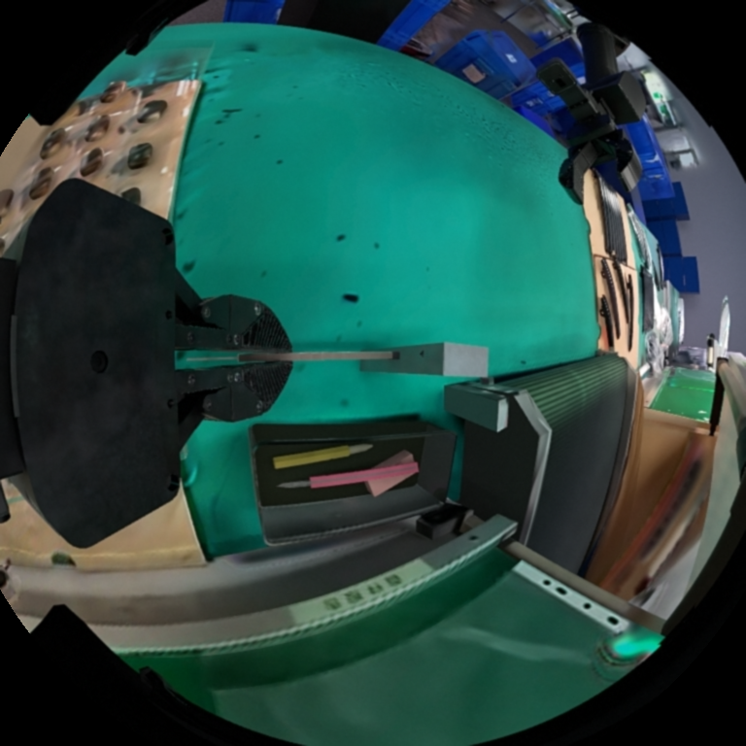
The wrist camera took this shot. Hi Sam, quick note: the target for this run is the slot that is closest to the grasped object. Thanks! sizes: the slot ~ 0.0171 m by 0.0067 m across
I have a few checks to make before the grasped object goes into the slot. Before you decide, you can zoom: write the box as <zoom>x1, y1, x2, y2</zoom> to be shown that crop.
<zoom>320, 310, 420, 410</zoom>
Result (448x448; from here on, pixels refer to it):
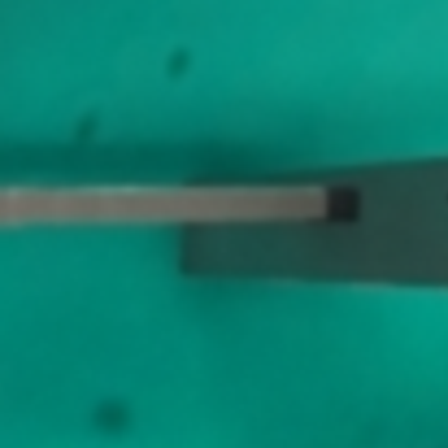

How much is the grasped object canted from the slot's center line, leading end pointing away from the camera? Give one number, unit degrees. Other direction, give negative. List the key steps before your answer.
If it were straight, the grasped object would be seen about 60° from end-on
It's seen about 61° from end-on
Its rear end leans 61 - 60 = 1° away from the camera, so its leading end points toward the camera
=> -1

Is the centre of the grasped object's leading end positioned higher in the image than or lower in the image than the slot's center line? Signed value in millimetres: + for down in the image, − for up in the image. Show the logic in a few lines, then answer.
Leading end at (308, 202), slot at (332, 203)
Gap along the axis ≈ 3.3 mm
Pushed straight in, it lands at (324, 203)
Its miss has a component of 1.2 px down in the image
Scale that way ≈ 5.83 px/mm
Offset = 1.2 / 5.83 = 0.2 mm
=> +0.2

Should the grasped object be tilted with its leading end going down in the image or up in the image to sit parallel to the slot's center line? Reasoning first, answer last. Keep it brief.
Leading end at (308, 202)
50 mm back along its center line: (26, 205)
If it were straight, that would be at (28, 184)
The difference has a component of 21.2 px down in the image
At about 6.43 px/mm, that's 21.2 / 6.43 = 3.3 mm
Its rear end leans asin(3.3 / 50) = 4° that way, so its leading end points up in the image
=> down

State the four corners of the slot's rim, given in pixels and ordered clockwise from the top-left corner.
(308, 185), (360, 181), (358, 222), (307, 223)

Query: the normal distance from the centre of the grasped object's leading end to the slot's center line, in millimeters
2.7 mm
